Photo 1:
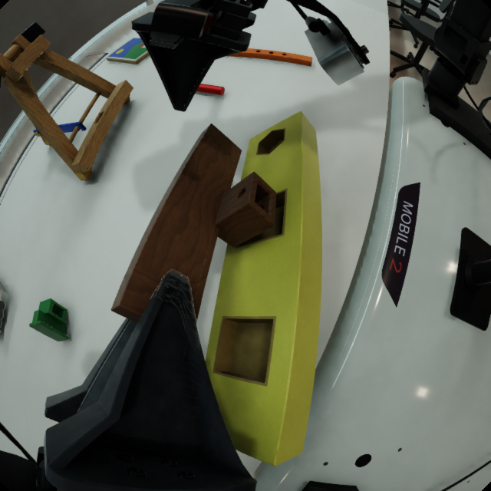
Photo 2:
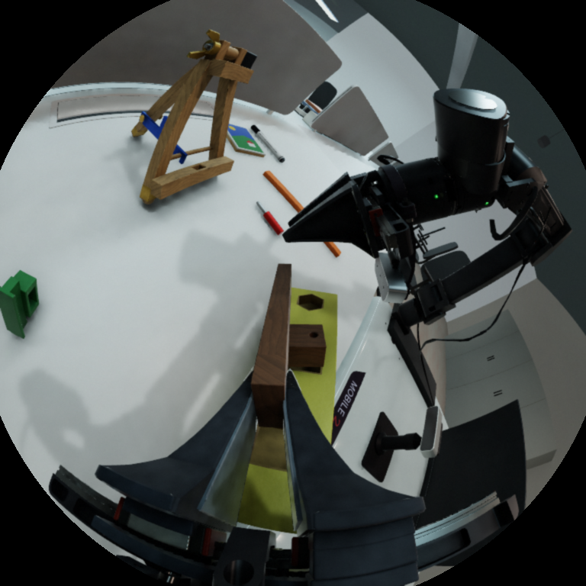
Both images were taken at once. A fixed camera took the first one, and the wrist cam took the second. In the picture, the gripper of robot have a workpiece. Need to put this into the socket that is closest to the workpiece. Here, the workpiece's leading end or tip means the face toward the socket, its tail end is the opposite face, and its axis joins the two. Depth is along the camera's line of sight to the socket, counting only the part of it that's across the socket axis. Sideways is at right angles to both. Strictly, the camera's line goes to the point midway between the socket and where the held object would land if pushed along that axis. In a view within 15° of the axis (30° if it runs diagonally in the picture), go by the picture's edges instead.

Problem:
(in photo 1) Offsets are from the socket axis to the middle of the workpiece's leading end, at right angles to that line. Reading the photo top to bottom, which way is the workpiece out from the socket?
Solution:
Toward the bottom
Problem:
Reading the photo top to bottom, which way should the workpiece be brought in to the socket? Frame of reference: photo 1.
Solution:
Toward the top
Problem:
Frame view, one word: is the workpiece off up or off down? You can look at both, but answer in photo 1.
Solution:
down
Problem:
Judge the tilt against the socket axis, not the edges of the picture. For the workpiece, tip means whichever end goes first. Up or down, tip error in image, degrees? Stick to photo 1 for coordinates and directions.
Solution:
Down 2°
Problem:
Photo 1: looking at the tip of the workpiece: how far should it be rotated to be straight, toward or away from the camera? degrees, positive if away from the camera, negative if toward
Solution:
+8°
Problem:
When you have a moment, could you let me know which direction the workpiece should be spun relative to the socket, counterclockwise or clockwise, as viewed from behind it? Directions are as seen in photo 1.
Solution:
Clockwise
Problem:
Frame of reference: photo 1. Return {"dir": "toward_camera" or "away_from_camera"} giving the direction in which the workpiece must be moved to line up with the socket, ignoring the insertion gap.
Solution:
{"dir": "away_from_camera"}
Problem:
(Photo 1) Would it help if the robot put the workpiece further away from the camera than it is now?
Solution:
Yes
